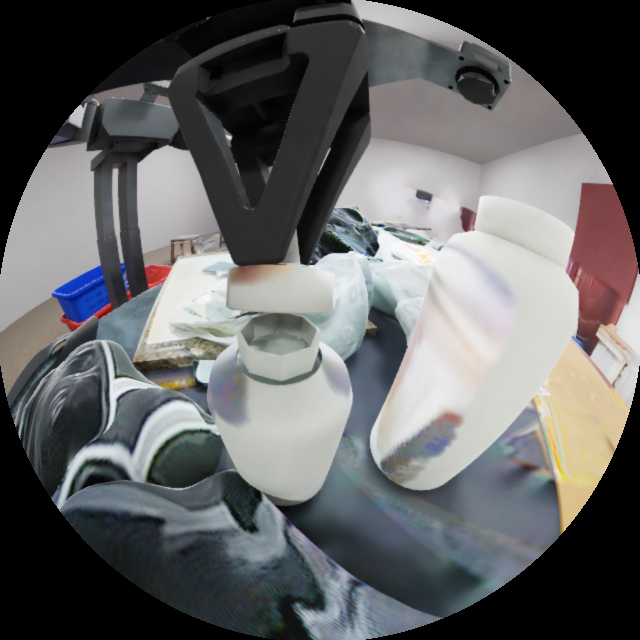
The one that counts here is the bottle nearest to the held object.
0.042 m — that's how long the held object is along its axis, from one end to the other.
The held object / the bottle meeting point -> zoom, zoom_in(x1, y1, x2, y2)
zoom_in(200, 220, 350, 370)
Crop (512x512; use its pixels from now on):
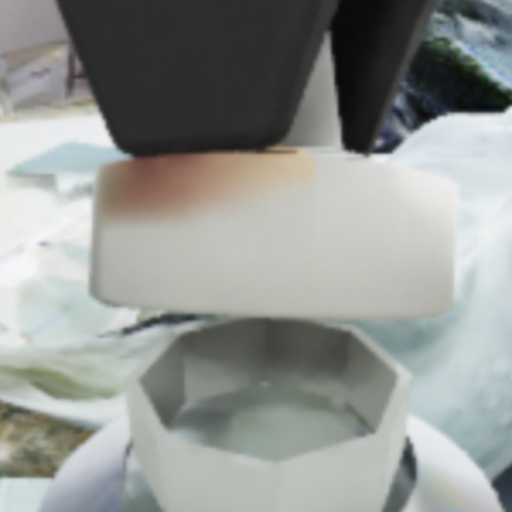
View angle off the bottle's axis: 57°
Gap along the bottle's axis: 0.009 m
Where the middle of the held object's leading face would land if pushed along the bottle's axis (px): (270, 378)

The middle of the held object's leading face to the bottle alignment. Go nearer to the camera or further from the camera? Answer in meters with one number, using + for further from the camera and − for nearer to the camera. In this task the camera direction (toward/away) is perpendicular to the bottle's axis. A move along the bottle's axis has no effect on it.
0.000
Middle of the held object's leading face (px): (270, 306)

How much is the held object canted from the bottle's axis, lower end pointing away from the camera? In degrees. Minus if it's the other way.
-25

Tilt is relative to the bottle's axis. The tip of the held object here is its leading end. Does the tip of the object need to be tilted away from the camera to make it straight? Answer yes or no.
yes
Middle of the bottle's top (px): (269, 377)
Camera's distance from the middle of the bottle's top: 8.3 cm

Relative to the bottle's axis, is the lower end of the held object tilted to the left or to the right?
Left

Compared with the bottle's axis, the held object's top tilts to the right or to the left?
Right
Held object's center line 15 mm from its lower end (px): (277, 160)
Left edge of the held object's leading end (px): (92, 300)
